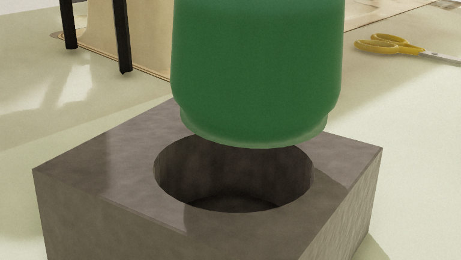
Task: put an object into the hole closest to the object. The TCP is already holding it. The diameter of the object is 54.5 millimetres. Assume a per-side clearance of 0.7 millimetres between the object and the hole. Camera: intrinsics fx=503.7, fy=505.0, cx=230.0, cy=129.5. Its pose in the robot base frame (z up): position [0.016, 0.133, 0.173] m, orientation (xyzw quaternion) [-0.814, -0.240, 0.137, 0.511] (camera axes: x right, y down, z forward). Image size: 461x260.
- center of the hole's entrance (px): [234, 165]
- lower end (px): [253, 113]
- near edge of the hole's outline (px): [230, 213]
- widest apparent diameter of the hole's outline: 163 px
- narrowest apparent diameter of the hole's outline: 83 px
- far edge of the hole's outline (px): [236, 129]
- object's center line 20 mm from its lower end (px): [256, 55]
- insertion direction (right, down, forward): [-0.02, 0.90, 0.44]
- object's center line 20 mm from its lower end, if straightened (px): [256, 55]
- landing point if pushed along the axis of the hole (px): [251, 163]
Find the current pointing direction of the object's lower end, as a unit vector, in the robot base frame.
[-0.01, 0.01, -1.00]
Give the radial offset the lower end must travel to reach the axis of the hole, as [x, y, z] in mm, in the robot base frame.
[-4.4, -4.3, 0.0]
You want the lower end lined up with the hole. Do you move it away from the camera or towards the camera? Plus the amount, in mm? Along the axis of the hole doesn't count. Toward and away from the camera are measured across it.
1.5 mm towards
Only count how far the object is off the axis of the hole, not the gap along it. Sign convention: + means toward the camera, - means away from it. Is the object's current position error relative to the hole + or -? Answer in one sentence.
The error is -.
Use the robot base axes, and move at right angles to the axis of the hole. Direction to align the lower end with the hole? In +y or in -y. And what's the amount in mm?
4.3 mm -y
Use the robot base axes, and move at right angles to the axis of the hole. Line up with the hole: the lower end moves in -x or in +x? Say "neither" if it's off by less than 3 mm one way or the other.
-x
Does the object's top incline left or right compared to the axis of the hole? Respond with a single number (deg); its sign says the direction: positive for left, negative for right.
0
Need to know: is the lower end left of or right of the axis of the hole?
right
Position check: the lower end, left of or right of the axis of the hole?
right
